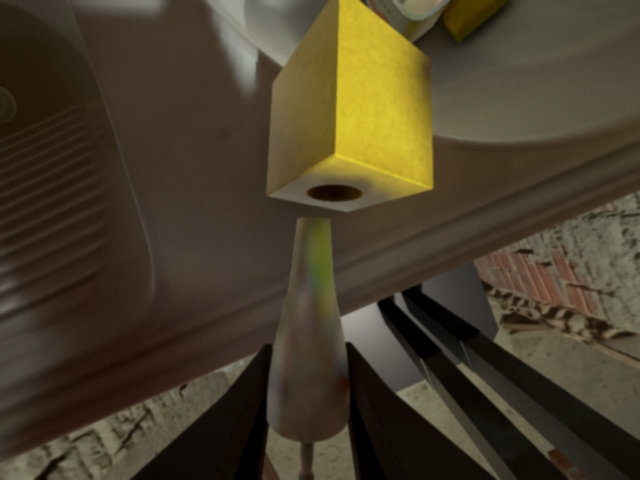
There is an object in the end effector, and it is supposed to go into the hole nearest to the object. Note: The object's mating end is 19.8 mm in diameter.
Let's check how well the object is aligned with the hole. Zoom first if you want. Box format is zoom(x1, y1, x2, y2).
zoom(140, 150, 470, 480)
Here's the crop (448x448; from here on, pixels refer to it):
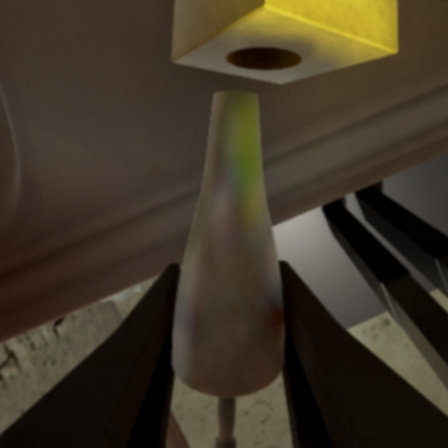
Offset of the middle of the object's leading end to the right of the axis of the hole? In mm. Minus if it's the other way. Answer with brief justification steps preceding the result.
Leading end at [235, 93], hole at [263, 59]
Gap along the axis ≈ 9.6 mm
Pushed straight in, it lands at [237, 59]
Its miss has a component of 26.5 px left
Scale that way ≈ 3.66 px/mm
Offset = 26.5 / 3.66 = 7.2 mm
Answer: -7.2
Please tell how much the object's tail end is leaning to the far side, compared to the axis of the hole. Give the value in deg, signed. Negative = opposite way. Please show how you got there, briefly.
If it were straight, the object would be seen about 78° from end-on
It's seen about 84° from end-on
Its tail end leans 84 - 78 = 6° to the far side, so its leading end points to the near side
Answer: +6
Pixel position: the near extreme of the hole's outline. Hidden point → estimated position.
[265, 47]
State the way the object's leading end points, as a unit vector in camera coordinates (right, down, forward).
[0.03, -1.00, 0.03]
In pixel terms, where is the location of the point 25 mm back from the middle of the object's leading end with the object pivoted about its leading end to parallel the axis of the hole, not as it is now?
[232, 187]
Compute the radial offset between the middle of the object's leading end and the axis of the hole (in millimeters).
7.3
